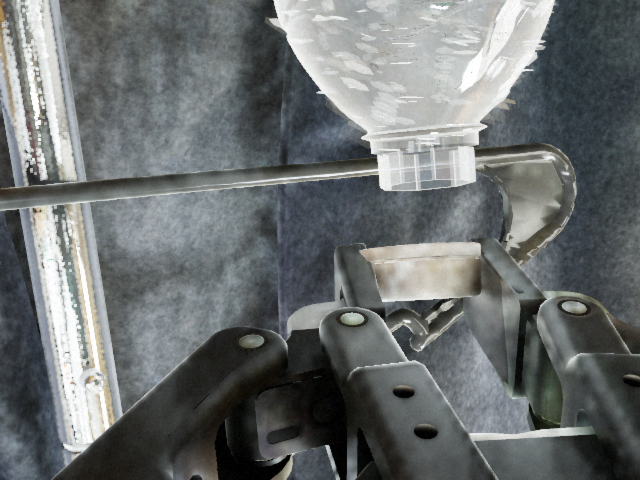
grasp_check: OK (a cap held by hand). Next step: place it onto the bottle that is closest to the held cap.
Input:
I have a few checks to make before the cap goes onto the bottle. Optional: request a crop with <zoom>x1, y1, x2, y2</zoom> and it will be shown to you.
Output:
<zoom>310, 130, 520, 340</zoom>
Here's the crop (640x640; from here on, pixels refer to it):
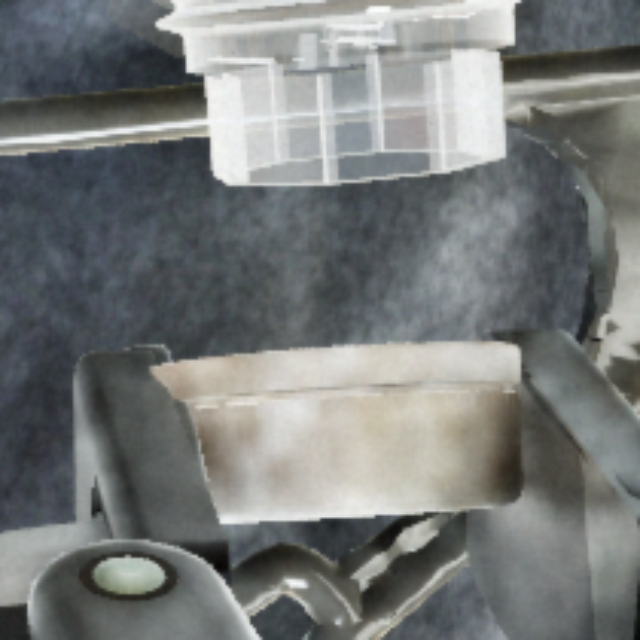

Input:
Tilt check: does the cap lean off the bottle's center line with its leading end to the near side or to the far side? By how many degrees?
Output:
14° to the far side
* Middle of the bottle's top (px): [356, 166]
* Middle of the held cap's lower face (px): [329, 358]
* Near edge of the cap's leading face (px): [326, 347]
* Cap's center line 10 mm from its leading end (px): [338, 489]
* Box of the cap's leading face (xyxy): [143, 341, 517, 373]
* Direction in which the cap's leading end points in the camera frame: [-0.06, -1.00, 0.08]
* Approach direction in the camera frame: [-0.10, -0.98, -0.17]

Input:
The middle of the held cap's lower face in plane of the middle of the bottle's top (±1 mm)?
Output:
No
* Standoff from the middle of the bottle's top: 13.7 mm
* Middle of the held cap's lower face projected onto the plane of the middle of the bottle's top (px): [315, 181]
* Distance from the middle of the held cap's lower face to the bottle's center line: 8.9 mm
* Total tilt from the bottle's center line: 14°
